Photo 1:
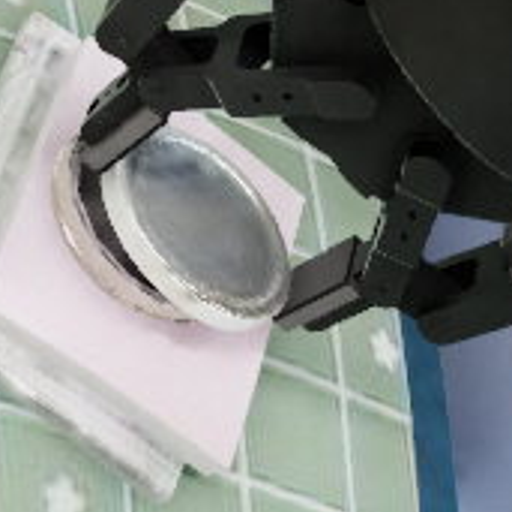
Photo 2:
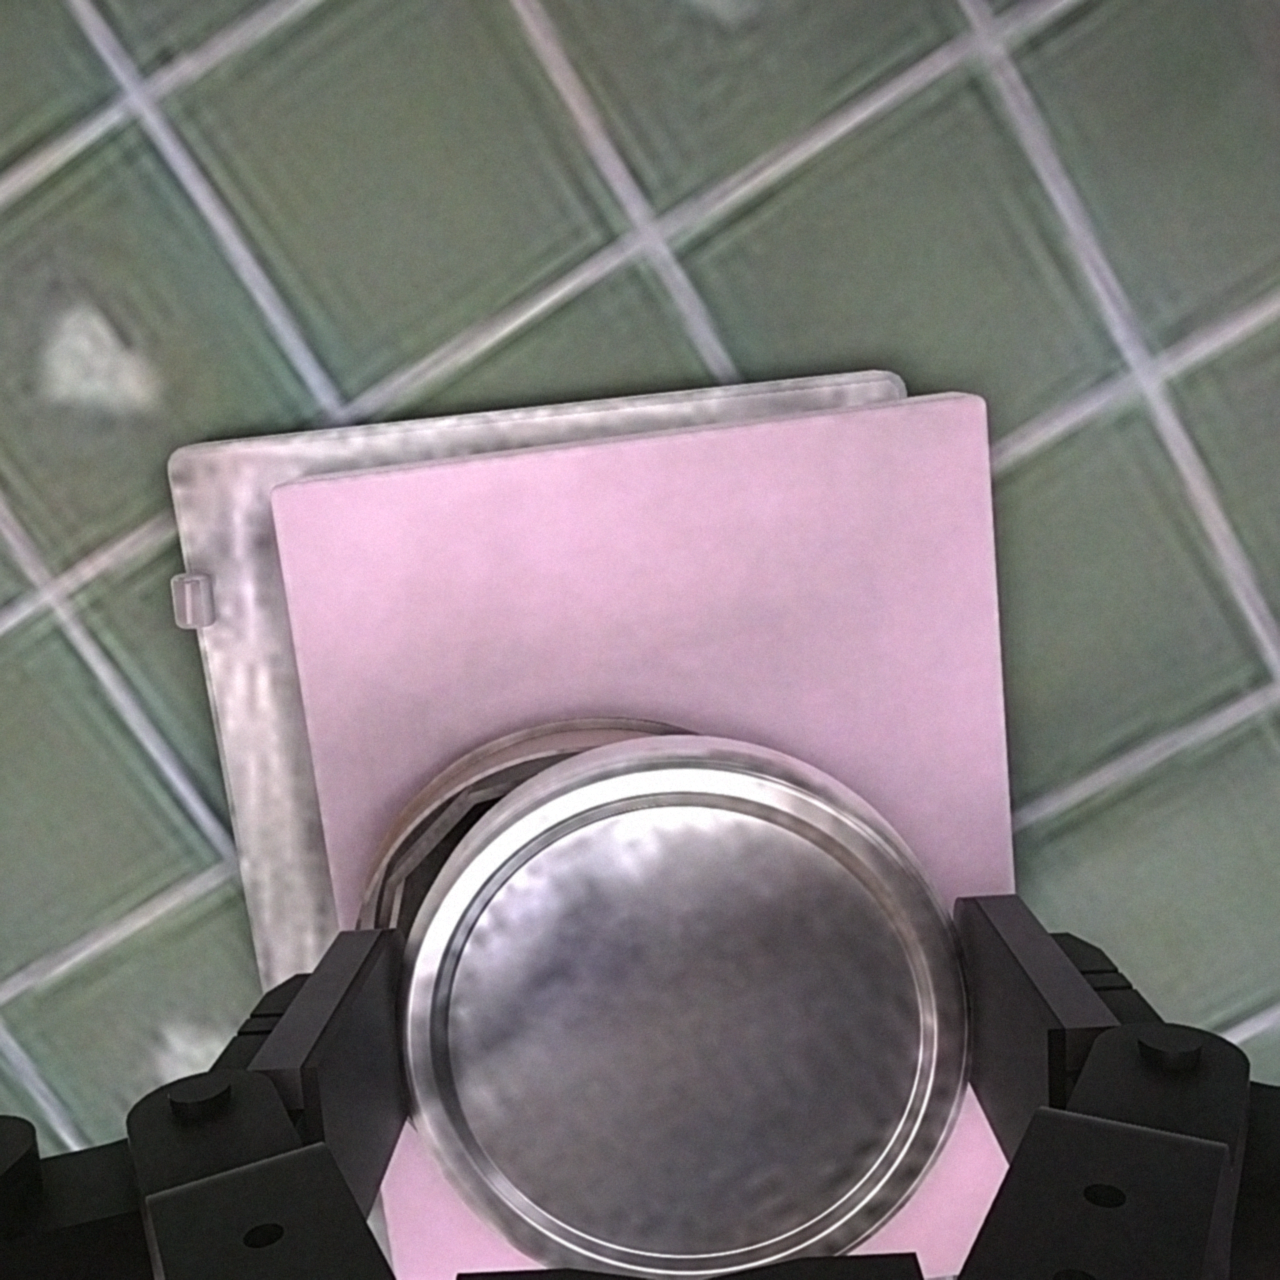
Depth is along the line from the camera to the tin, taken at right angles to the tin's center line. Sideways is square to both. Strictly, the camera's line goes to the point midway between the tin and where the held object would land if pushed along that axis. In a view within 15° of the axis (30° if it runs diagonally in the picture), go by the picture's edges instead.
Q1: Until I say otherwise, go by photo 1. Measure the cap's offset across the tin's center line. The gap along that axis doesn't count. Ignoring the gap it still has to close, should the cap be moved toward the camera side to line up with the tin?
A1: Yes
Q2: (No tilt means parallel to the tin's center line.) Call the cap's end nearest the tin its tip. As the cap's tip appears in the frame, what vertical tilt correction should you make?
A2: Tip tilted up
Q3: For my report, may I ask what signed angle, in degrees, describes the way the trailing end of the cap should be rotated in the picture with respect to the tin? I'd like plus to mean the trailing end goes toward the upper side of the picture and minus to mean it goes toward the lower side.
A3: -2°
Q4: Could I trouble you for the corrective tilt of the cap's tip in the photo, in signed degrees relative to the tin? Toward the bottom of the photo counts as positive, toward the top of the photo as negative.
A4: -2°
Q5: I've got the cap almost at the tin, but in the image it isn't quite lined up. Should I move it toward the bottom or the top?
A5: top
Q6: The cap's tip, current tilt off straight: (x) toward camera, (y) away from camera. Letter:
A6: x
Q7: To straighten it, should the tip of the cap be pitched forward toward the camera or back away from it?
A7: The tip should be pitched back away from the camera.
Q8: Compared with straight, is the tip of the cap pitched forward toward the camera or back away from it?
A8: The tip is pitched forward toward the camera.
